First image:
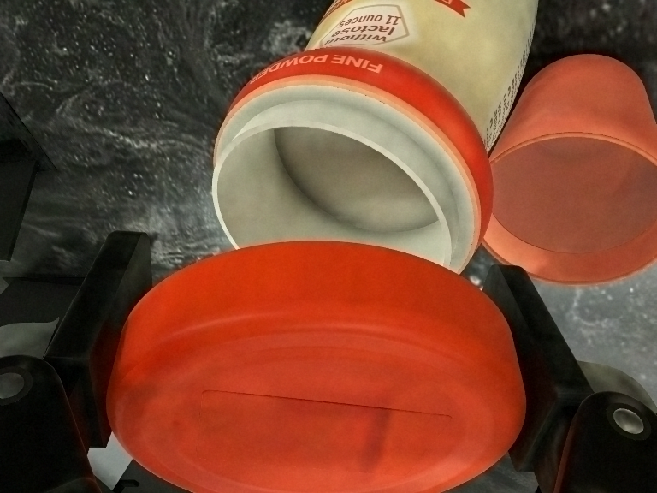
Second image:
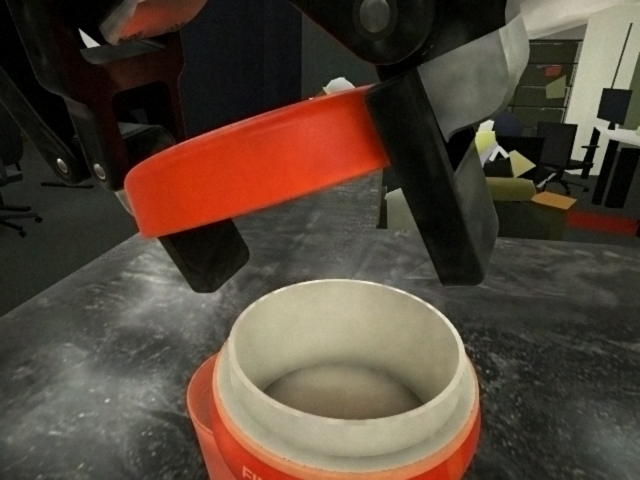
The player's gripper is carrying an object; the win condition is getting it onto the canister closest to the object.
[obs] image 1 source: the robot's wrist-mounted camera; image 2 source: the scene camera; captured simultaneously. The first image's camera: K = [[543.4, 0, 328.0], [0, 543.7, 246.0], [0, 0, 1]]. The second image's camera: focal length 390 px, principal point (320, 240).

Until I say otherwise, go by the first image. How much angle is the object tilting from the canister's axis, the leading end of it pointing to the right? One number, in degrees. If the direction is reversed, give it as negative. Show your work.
Leading end at (317, 374)
10 mm back along its center line: (316, 422)
If it were straight, that would be at (297, 419)
The difference has a component of 19.0 px to the right
At about 5.51 px/mm, that's 19.0 / 5.51 = 3.4 mm
Its back end leans asin(3.4 / 10) = 20° that way, so its leading end points to the left
Answer: -20
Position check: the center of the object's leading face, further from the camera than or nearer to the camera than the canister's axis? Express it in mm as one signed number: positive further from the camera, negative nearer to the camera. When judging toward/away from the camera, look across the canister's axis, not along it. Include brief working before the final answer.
The first image: leading end at (317, 374), canister at (324, 232)
The second image: leading end at (295, 187), canister at (345, 332)
Let g be the gap along the axis, d the offset away from the first image's camera, and s the offset to the right in the first image
s ≈ 12.6 mm
In the first image it looks 24.8 mm out along the axis: 0.74 g + 0.67 d - 0.04 s = 24.8
In the second image it looks -14.1 mm across the axis (right is positive): 0.65 d - 0.76 s = -14.1
Solving: g = 40.5 mm, d = -7.0 mm
Answer: -7.0
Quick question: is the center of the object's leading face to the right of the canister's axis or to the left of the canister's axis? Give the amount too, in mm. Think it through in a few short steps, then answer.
Leading end at (317, 374), canister at (324, 232)
Gap along the axis ≈ 40.4 mm
Pushed straight on, it lands at (378, 237)
Its miss has a component of 50.8 px to the right
Scale that way ≈ 4.03 px/mm
Offset = 50.8 / 4.03 = 12.6 mm
Answer: 12.6 mm right
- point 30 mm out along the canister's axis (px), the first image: (274, 321)
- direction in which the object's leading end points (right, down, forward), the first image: [-0.01, -0.71, 0.70]
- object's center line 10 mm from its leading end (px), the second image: (282, 147)
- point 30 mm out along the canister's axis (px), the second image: (349, 232)
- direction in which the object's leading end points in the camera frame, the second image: [0.30, 0.93, 0.19]
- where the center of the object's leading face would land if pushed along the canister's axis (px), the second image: (296, 323)
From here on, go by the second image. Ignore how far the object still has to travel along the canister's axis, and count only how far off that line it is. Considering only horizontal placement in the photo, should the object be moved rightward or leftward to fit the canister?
It should be moved rightward.
